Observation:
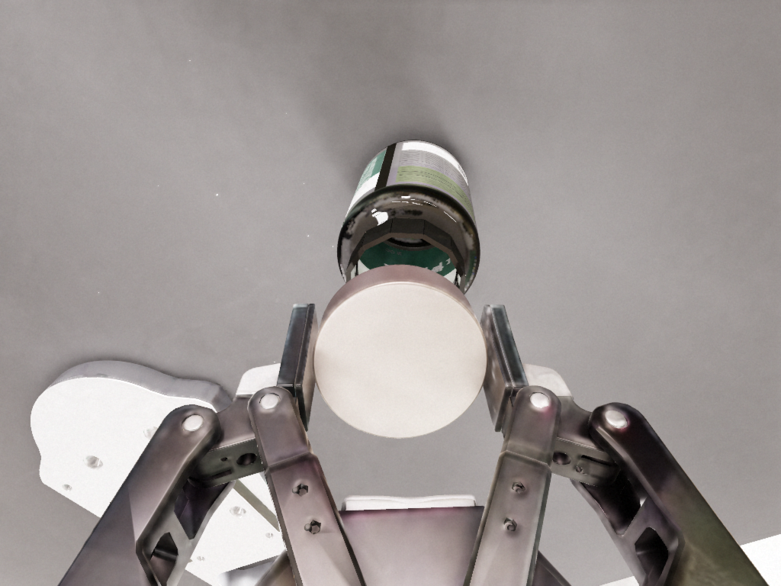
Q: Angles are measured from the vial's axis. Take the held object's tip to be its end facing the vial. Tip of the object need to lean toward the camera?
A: Yes
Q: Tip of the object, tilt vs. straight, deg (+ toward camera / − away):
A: -10.3°
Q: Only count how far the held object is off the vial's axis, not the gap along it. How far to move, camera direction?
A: 2.0 mm toward the camera.
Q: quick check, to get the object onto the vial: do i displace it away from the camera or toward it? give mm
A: toward the camera, 2.0 mm
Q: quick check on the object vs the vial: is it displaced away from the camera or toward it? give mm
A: away from the camera, 2.0 mm
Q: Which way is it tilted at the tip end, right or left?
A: left
